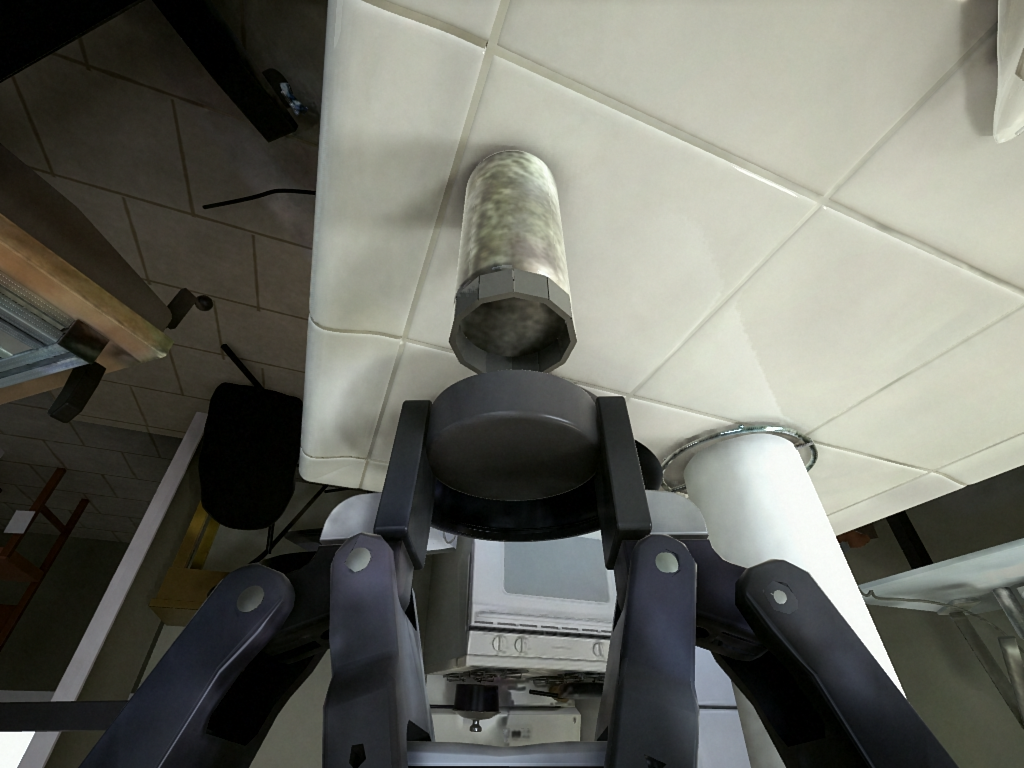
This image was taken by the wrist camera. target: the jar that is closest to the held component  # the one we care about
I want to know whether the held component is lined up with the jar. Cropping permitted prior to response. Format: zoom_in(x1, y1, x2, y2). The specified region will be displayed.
zoom_in(350, 180, 670, 500)
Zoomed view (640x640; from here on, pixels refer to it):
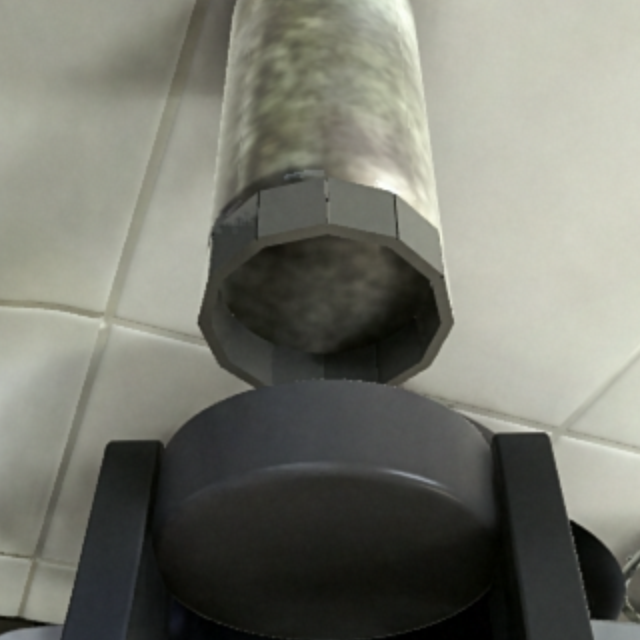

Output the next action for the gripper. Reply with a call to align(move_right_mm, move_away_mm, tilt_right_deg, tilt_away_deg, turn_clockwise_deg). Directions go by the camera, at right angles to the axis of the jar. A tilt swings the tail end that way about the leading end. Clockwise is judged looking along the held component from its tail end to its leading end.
align(-0.1, -0.1, 0, 0, 0)
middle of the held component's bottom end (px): [327, 484]
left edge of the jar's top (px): [197, 325]
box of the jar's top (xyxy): [199, 225, 453, 404]
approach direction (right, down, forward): [0.00, -0.79, 0.62]
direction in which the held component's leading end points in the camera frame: [0.00, -0.79, 0.61]
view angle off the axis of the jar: 47 deg
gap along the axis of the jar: 0.0294 m
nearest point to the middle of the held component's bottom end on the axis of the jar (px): [327, 483]
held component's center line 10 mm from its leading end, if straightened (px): [328, 549]
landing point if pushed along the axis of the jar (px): [326, 325]
